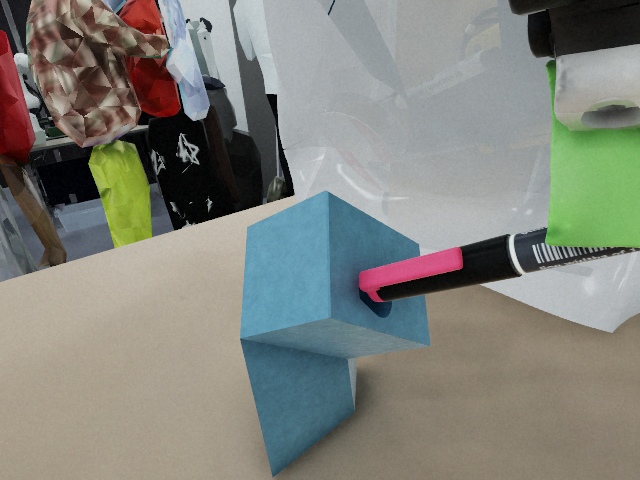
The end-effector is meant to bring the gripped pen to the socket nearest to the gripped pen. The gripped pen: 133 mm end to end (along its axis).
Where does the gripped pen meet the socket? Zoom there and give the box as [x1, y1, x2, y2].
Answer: [320, 160, 550, 390]
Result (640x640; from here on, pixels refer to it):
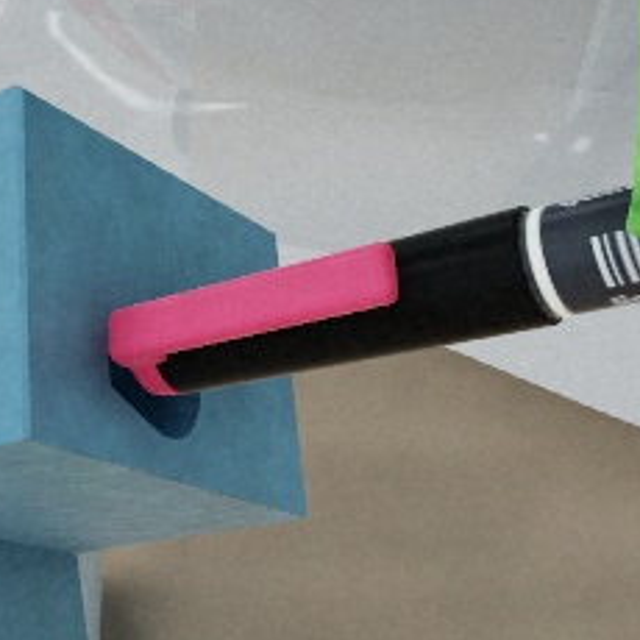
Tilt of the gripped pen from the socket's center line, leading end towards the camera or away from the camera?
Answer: Away
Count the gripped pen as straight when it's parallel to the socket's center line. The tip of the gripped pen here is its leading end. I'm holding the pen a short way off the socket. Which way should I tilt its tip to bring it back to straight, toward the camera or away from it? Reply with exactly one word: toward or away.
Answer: toward
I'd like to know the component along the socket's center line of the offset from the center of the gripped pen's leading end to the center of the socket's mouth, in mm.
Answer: 2.3
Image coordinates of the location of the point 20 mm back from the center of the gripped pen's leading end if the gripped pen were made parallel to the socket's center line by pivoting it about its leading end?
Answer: (299, 307)
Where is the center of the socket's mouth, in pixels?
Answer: (156, 370)
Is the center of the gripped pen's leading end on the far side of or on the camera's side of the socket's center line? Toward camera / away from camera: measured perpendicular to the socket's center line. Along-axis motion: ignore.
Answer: Camera's side
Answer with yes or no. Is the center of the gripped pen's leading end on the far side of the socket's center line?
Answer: No
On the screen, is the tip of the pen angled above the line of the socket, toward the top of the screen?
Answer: Yes
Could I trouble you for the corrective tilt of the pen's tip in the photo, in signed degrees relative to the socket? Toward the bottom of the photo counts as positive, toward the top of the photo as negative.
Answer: +2°
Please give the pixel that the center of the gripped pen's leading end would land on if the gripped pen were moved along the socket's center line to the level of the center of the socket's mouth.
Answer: (126, 354)
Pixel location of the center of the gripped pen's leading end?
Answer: (143, 349)
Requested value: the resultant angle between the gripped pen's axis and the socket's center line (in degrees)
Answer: 3
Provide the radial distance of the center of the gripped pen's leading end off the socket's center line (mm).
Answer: 5.8
